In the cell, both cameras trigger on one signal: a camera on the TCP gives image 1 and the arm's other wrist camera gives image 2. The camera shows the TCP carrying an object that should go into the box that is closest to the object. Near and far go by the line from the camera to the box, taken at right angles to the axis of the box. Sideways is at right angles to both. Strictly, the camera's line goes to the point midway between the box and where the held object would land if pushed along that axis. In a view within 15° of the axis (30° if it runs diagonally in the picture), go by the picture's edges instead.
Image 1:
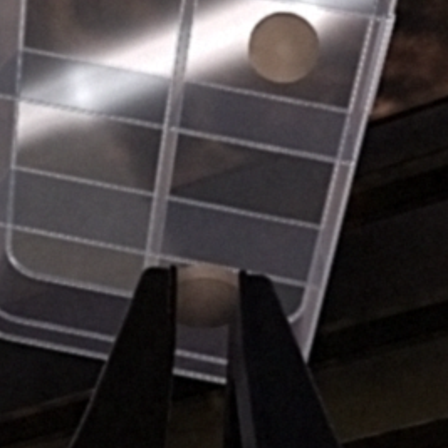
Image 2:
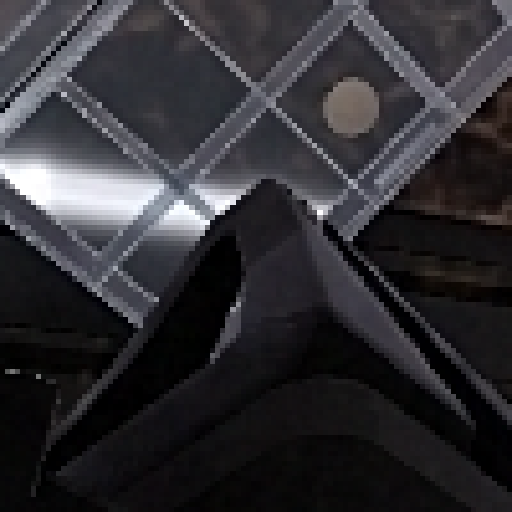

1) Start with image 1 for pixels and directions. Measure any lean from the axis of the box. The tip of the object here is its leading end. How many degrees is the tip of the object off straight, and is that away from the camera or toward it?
15°, toward the camera
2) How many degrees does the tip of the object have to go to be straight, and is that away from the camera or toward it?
15°, away from the camera
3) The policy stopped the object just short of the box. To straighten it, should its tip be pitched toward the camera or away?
Its tip should be pitched away from the camera.
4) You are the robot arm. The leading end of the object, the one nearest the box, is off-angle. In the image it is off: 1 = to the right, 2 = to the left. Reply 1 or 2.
2
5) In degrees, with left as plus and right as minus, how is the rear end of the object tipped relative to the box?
-10°
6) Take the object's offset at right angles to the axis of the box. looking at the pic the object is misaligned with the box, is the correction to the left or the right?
to the right
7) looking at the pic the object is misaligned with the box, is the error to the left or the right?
to the left
